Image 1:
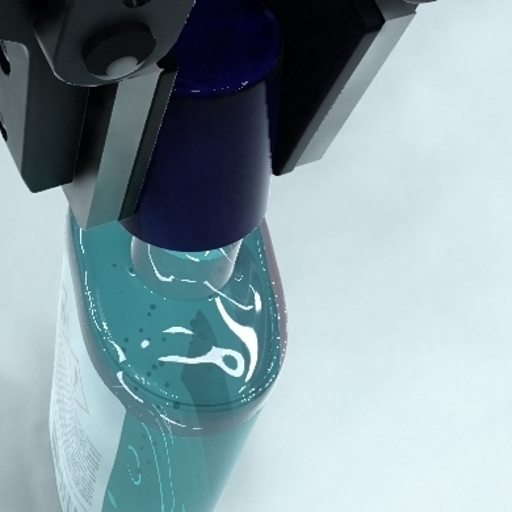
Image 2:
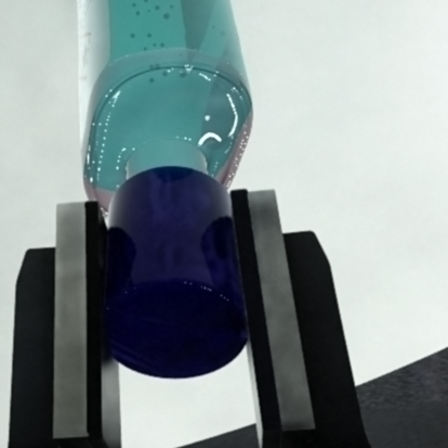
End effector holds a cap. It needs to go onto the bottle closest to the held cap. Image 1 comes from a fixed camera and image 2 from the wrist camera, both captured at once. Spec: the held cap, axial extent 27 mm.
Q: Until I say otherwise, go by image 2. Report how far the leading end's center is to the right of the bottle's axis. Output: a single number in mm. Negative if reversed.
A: 0.2

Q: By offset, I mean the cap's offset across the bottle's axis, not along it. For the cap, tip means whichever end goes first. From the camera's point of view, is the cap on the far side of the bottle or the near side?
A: The near side

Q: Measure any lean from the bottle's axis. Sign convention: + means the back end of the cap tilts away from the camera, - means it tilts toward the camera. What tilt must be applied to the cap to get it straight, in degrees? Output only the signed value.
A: +12

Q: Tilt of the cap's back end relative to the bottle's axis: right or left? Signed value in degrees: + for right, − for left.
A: -3
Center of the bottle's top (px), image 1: (182, 256)
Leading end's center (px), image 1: (189, 194)
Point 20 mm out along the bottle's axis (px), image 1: (203, 174)
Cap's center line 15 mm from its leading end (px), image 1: (188, 109)
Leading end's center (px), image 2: (171, 213)
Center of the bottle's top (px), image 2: (165, 167)
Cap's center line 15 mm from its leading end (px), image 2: (172, 276)
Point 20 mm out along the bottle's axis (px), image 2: (174, 256)
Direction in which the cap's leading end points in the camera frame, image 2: [0.06, -0.60, 0.80]
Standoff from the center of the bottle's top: 12.4 mm
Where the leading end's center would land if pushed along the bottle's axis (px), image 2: (165, 159)
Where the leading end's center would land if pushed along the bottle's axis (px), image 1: (177, 243)

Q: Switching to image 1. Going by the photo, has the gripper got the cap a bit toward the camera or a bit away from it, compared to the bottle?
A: A bit away from the camera, 2.0 mm.
